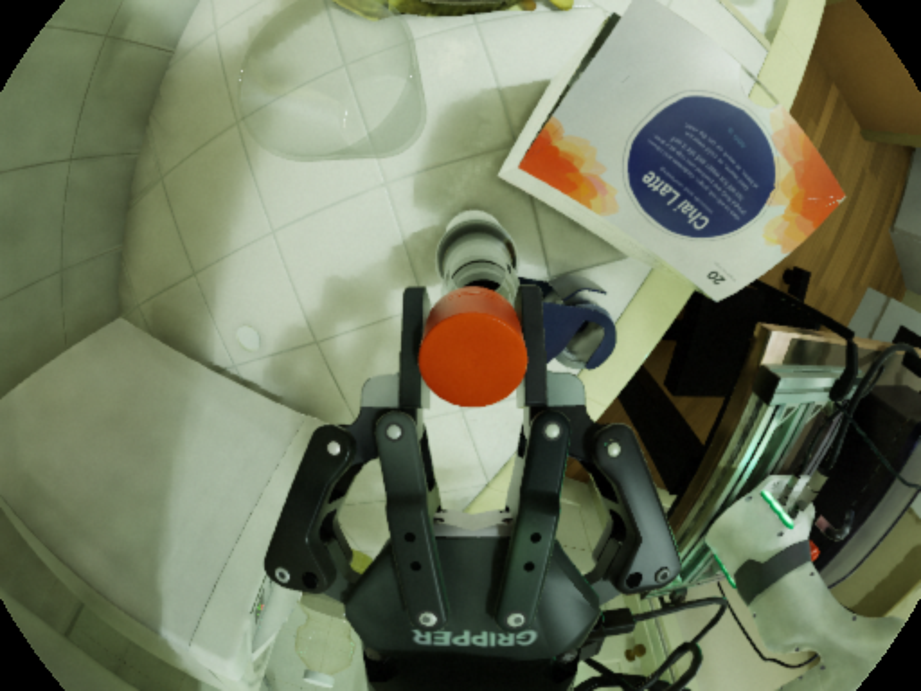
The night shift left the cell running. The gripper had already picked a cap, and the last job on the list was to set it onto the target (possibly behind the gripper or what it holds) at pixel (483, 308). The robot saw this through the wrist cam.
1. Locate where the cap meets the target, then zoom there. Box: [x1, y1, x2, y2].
[360, 230, 540, 410]
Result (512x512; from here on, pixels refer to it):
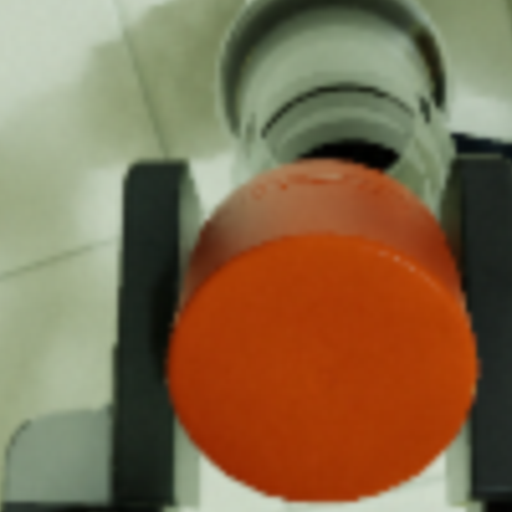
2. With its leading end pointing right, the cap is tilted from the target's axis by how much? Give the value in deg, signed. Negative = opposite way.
+1
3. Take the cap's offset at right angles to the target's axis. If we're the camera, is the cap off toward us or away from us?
away from us
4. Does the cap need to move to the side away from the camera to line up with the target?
No
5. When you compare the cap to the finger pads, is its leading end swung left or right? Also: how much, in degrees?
0°
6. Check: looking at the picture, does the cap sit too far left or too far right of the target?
Too far left
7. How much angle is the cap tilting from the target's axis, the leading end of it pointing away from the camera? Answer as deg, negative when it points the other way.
-2
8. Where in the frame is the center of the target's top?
[351, 222]
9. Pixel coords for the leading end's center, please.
[321, 286]
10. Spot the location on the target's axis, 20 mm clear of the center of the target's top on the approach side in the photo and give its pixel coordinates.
[358, 285]
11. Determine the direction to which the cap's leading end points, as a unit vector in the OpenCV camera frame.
[0.03, -0.46, 0.89]
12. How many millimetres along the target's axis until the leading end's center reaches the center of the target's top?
7 mm
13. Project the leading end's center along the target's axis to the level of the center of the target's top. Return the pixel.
[320, 263]
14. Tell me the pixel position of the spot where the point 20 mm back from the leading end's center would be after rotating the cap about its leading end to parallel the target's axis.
[324, 364]
